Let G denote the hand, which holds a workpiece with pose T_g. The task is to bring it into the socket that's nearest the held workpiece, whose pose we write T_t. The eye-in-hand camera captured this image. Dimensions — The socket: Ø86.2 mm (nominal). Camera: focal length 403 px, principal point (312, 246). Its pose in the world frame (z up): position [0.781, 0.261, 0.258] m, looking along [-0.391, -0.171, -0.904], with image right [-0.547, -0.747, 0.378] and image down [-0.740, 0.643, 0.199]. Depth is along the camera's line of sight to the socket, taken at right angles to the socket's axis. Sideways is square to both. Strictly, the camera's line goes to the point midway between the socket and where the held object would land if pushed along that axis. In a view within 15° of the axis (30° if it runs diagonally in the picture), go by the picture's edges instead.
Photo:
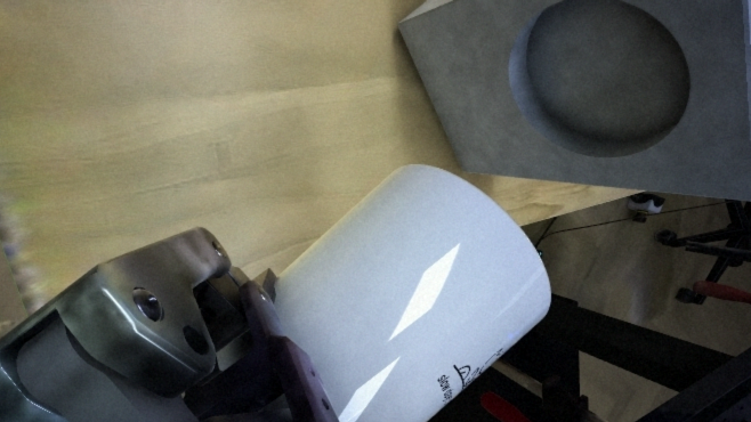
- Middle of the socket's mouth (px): (584, 86)
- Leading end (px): (457, 246)
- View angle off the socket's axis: 43°
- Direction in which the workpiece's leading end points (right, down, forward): [0.76, -0.61, 0.22]
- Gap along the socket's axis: 111.9 mm
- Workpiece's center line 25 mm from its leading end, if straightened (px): (416, 285)
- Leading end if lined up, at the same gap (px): (428, 228)
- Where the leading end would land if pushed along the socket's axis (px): (618, 95)
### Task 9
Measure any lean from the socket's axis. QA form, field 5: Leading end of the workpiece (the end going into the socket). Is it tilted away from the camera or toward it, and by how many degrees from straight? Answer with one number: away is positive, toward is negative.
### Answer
3°
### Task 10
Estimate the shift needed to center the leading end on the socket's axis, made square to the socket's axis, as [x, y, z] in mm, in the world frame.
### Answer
[7.4, 0.0, -14.1]
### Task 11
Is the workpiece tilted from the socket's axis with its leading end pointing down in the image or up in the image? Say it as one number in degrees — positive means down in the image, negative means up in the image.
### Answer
1
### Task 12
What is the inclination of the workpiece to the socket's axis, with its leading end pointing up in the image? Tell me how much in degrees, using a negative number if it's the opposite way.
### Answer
-1
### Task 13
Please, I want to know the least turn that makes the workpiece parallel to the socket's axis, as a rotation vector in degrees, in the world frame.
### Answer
[-2, 0, 3]
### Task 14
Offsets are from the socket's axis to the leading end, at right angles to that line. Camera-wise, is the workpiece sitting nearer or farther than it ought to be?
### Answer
nearer
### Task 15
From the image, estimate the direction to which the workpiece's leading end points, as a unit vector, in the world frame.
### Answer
[-0.05, -1.00, -0.04]
